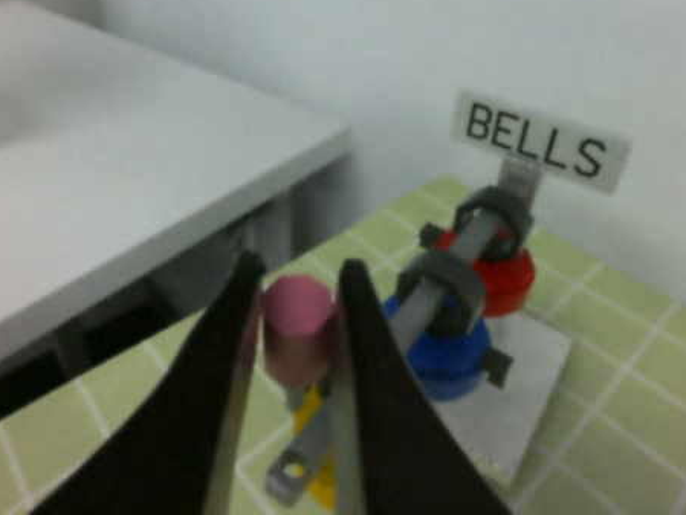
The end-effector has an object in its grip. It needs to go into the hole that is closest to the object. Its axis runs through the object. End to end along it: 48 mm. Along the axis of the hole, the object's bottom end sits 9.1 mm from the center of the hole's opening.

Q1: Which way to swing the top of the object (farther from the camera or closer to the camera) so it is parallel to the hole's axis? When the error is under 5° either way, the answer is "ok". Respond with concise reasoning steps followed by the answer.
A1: Leading end at (294, 410)
30 mm back along its center line: (296, 348)
If it were straight, that would be at (296, 335)
The difference has a component of 13.2 px closer to the camera
At about 3.5 px/mm, that's 13.2 / 3.5 = 3.8 mm
Its top leans asin(3.8 / 30) = 7° that way, so its leading end points farther from the camera
Final answer: Farther
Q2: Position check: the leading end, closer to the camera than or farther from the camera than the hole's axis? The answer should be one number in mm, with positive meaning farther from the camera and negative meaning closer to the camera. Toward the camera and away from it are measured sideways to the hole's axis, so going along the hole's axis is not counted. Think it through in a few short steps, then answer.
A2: Leading end at (294, 410), hole at (294, 463)
Gap along the axis ≈ 9.1 mm
Pushed straight in, it lands at (294, 430)
Its miss has a component of 32.7 px farther from the camera
Scale that way ≈ 3.66 px/mm
Offset = 32.7 / 3.66 = 8.9 mm
Final answer: 8.9
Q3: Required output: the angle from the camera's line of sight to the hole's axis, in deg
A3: 29
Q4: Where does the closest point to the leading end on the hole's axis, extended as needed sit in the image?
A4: (295, 443)
